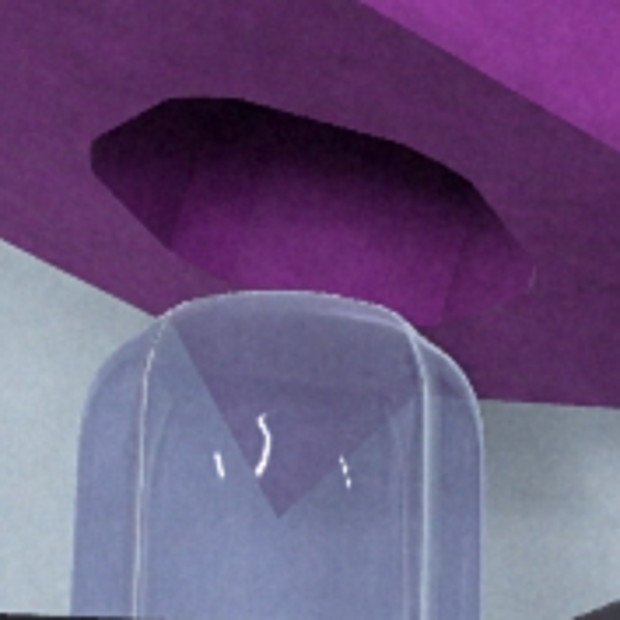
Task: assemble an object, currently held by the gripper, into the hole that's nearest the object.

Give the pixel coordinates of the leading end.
[283, 328]
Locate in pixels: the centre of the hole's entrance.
[310, 218]
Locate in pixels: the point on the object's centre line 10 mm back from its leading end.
[278, 529]
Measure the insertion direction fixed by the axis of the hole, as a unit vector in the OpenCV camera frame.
[0.28, -0.91, 0.30]
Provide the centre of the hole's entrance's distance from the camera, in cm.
13.1 cm
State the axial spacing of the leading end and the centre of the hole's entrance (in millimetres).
3.0 mm
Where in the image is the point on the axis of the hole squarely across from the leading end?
[291, 276]
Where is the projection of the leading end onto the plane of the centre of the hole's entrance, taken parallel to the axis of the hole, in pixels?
[301, 272]
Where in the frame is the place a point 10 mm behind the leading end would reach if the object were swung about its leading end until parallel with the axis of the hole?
[223, 522]
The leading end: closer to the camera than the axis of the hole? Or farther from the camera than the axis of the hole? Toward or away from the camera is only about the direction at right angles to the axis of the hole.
farther
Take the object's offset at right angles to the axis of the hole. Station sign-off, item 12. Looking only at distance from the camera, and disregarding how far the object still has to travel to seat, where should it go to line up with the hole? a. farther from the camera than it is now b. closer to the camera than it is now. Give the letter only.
b
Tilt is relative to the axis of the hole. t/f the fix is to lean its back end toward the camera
false
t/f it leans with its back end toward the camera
true
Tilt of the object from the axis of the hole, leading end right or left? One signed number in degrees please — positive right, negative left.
-14.5
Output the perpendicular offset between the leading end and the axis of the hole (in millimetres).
6.4 mm
